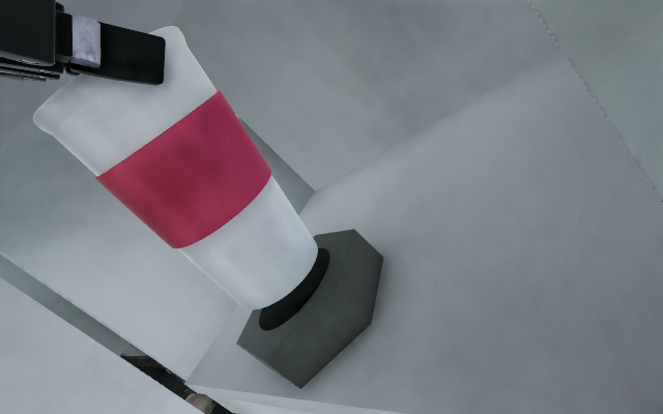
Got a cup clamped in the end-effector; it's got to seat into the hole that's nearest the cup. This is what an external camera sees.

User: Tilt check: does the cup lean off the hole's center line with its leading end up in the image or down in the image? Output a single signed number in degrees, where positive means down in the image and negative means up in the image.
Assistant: 8

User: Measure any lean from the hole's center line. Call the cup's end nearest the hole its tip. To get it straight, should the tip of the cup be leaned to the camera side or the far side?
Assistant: Lean it 10° to the camera side.

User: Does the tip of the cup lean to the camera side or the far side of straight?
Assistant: It leans to the far side, by 10°.

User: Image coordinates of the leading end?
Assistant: [278, 272]

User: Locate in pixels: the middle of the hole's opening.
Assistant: [293, 286]

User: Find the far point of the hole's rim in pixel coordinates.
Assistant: [282, 276]

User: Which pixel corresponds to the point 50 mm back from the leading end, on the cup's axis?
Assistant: [234, 220]

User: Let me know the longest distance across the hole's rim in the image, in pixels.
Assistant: 103 px

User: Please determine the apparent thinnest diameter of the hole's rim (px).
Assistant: 35 px

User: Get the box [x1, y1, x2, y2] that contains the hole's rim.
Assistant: [259, 247, 329, 330]

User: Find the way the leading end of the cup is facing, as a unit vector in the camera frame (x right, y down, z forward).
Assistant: [0.52, 0.75, 0.40]

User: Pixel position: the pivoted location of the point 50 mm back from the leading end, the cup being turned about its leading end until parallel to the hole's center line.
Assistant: [224, 226]

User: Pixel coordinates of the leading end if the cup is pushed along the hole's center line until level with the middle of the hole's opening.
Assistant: [294, 286]
